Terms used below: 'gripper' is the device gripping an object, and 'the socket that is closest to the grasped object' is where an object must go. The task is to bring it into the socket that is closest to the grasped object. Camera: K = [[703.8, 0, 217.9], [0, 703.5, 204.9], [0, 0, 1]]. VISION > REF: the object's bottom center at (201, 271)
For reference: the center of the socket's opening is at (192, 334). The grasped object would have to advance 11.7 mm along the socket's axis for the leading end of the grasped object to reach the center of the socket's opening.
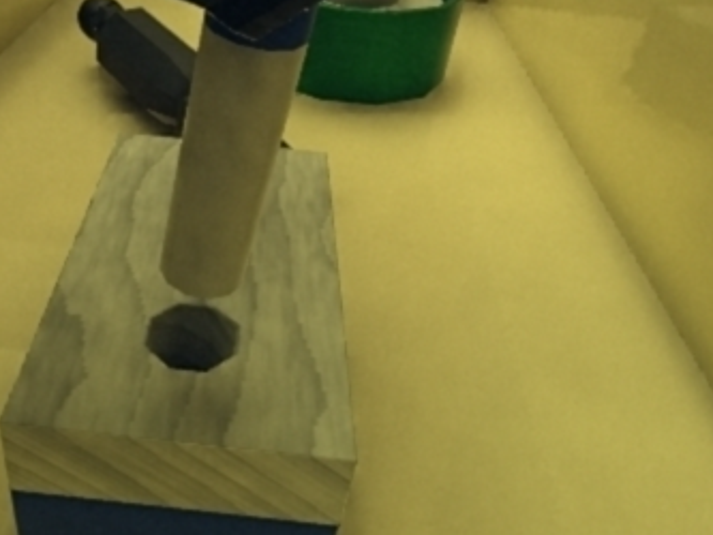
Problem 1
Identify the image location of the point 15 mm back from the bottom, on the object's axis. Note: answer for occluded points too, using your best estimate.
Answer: (228, 150)
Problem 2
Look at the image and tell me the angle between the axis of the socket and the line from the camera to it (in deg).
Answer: 45°
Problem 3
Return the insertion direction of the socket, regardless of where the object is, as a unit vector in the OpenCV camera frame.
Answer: [-0.06, 0.83, 0.56]
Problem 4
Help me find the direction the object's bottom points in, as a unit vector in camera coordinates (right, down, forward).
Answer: [-0.18, 0.79, 0.58]
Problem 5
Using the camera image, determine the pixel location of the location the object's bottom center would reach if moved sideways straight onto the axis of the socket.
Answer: (197, 255)
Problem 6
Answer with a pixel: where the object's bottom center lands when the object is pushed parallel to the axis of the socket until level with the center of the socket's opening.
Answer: (196, 351)
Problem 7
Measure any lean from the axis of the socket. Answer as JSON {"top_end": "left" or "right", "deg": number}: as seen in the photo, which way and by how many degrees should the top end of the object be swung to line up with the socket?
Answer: {"top_end": "left", "deg": 7}
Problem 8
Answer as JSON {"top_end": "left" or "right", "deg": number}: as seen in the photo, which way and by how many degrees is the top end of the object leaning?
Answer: {"top_end": "right", "deg": 7}
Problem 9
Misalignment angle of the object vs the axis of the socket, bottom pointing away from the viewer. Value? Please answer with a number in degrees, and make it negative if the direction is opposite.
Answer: 2
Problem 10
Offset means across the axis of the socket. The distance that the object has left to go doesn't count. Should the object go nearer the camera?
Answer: No
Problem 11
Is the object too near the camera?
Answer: Yes
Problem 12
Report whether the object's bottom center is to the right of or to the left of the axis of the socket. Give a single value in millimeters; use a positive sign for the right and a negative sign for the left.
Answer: 1
